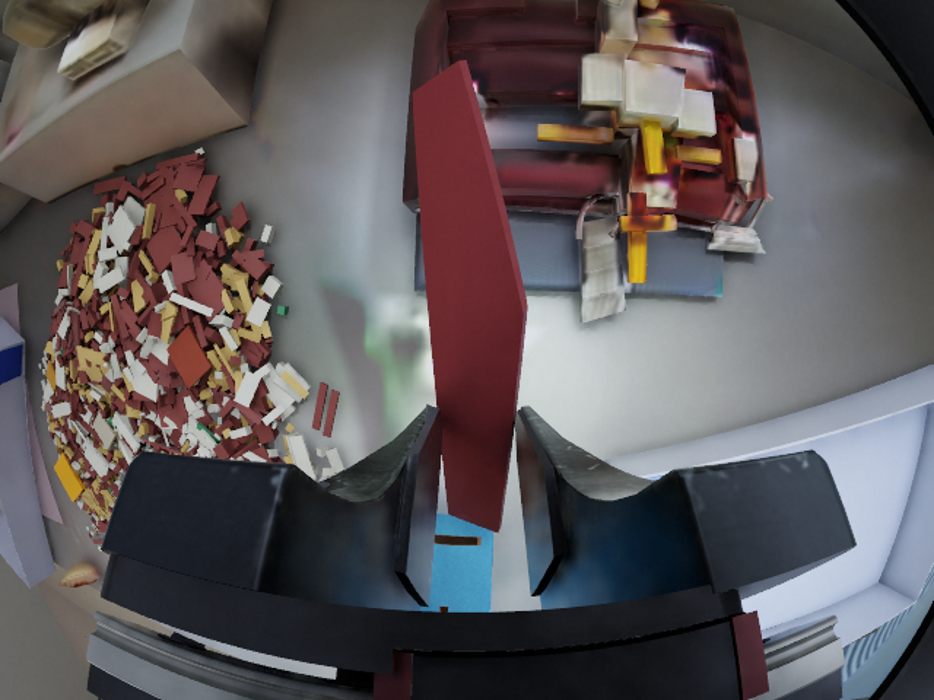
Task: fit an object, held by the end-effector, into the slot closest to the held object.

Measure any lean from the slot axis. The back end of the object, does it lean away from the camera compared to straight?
No
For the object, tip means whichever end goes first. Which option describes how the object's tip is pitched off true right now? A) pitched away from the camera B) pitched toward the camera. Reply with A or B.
A
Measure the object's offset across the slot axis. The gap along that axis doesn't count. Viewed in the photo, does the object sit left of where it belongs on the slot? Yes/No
No
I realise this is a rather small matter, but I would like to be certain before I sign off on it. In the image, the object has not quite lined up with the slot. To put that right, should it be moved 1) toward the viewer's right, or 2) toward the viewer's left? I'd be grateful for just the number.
2
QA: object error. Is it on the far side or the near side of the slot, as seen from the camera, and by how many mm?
Near side, 5 mm
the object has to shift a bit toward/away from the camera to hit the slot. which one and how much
away, 5 mm
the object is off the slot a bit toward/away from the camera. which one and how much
toward, 5 mm
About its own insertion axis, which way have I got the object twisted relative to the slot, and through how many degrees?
Clockwise, through 20 degrees.
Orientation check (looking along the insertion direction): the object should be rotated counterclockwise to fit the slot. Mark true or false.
True
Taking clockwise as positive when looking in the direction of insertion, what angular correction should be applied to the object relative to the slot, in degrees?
-20°
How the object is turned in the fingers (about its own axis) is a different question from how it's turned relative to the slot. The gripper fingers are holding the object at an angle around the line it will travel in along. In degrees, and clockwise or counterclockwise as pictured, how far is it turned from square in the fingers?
24 degrees, clockwise
